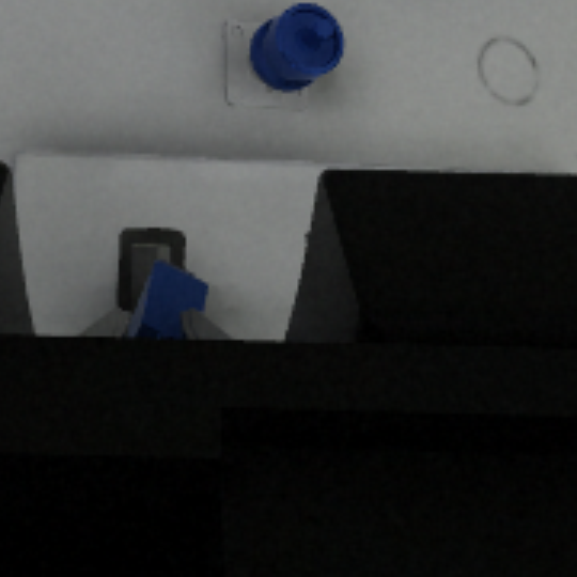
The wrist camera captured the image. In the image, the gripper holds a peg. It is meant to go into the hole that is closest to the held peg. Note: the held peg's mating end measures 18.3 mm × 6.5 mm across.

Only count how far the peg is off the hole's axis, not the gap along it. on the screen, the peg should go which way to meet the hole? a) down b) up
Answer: b
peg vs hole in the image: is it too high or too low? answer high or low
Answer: low
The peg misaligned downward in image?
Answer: Yes
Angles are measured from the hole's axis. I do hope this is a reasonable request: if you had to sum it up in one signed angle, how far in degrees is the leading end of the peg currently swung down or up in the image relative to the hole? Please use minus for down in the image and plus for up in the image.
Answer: +14°
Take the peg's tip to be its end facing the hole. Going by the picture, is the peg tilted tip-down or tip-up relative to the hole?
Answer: tip-up
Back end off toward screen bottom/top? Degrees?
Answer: Toward screen bottom, 14°
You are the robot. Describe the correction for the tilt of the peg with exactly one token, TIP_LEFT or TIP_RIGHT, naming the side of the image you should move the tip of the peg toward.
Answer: TIP_LEFT
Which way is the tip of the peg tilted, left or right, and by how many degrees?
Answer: Right, 13 degrees
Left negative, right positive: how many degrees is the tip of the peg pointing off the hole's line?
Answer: 13°
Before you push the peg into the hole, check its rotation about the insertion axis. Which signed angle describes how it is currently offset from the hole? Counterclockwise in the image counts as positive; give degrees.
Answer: -22°
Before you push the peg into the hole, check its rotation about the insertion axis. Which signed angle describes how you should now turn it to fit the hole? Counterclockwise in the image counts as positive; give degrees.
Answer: +22°
